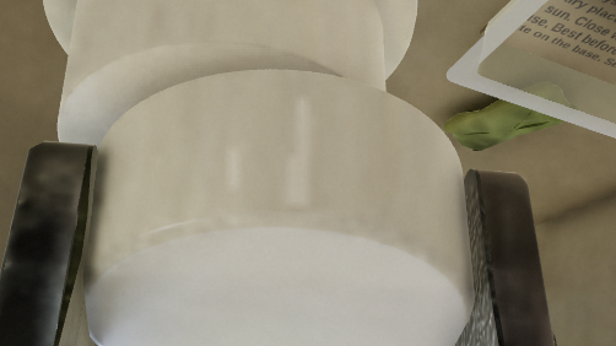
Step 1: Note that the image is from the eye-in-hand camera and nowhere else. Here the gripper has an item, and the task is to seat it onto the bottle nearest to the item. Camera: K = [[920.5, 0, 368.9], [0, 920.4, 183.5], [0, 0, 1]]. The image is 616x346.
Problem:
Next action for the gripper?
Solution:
Shift the item 0.007 m left and 0.002 m closer to the camera. Then push it straight on.
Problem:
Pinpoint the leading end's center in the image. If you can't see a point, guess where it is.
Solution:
(282, 189)
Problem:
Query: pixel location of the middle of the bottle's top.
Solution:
(228, 151)
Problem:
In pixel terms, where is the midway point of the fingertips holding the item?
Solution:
(283, 184)
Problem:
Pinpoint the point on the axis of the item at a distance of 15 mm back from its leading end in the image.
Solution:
(280, 297)
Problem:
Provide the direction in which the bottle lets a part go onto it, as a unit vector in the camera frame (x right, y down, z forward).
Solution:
[-0.04, -0.85, 0.53]
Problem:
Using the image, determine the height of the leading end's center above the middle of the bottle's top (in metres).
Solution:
0.004 m
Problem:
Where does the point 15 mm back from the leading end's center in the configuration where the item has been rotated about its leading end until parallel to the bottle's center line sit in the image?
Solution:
(280, 299)
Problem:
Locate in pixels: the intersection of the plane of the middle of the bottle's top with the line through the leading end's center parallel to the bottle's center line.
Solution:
(283, 161)
